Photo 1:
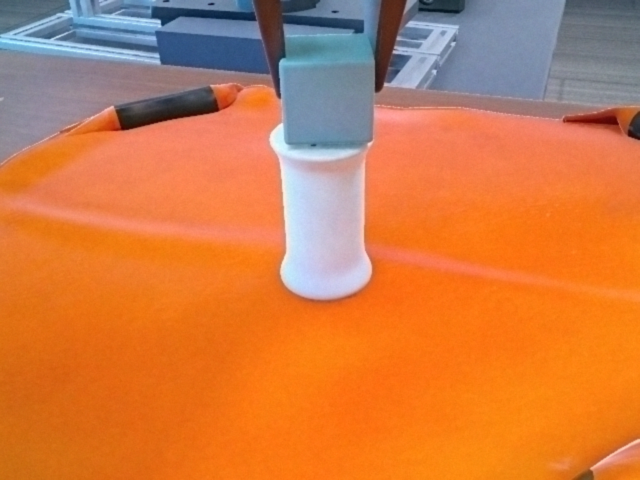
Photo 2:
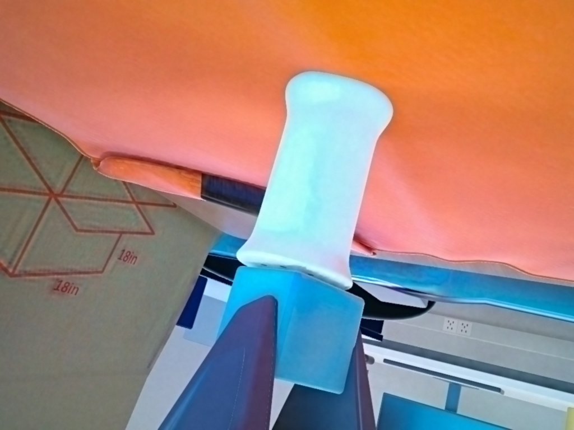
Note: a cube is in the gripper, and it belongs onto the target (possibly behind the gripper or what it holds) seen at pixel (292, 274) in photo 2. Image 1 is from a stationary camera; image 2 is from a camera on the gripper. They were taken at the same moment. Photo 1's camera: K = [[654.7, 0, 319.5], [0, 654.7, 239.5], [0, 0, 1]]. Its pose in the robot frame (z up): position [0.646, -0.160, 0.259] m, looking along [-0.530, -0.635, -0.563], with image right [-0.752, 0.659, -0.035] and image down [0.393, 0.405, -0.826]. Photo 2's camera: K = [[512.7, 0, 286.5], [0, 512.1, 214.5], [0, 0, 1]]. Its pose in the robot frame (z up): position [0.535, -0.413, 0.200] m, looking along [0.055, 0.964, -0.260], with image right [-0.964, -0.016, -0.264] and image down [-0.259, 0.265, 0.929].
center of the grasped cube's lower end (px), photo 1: [328, 127]
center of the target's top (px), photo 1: [321, 133]
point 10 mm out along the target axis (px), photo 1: [320, 99]
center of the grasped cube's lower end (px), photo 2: [301, 281]
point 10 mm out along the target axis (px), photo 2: [281, 314]
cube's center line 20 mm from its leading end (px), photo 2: [279, 363]
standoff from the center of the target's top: 1 mm
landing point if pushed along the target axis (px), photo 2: [302, 277]
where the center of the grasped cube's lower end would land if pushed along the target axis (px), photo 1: [328, 130]
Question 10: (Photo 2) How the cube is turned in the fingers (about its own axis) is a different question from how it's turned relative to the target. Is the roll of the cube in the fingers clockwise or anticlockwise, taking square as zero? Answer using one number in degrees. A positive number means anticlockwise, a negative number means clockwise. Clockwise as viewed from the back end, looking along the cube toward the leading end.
-5
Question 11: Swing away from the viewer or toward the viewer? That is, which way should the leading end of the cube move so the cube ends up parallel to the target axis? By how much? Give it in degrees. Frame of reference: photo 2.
0°
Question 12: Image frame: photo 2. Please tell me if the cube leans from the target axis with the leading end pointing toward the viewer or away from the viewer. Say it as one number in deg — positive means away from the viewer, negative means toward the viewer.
0
